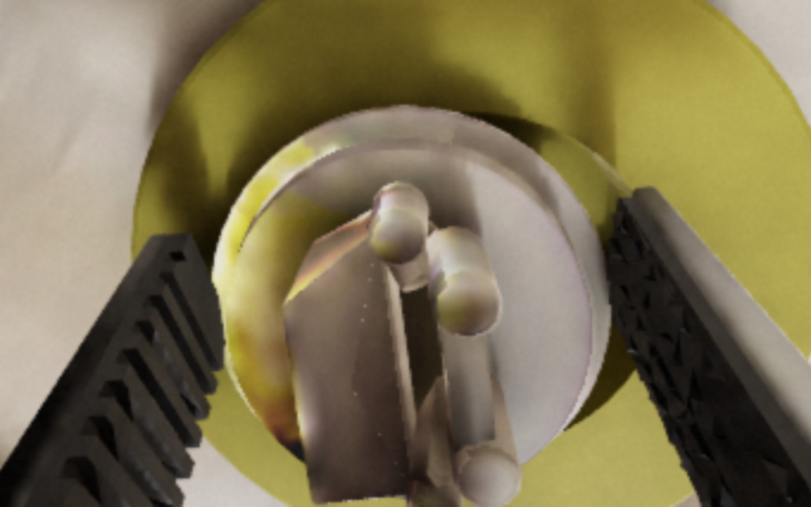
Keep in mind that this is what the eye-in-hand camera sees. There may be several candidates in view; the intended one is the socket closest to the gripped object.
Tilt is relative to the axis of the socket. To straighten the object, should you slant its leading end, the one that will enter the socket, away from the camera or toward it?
toward

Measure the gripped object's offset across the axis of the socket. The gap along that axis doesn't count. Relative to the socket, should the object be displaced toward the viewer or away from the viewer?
Away from the viewer

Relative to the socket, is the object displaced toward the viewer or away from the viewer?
Toward the viewer
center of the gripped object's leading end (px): (404, 295)
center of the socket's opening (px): (463, 298)
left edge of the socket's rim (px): (278, 309)
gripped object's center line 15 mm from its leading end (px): (402, 340)
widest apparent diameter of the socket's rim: 387 px
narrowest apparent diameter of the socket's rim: 340 px
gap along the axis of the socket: 5.2 mm
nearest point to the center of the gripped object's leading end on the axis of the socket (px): (466, 315)
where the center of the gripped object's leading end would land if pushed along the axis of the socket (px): (404, 279)
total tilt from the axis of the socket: 8.2°
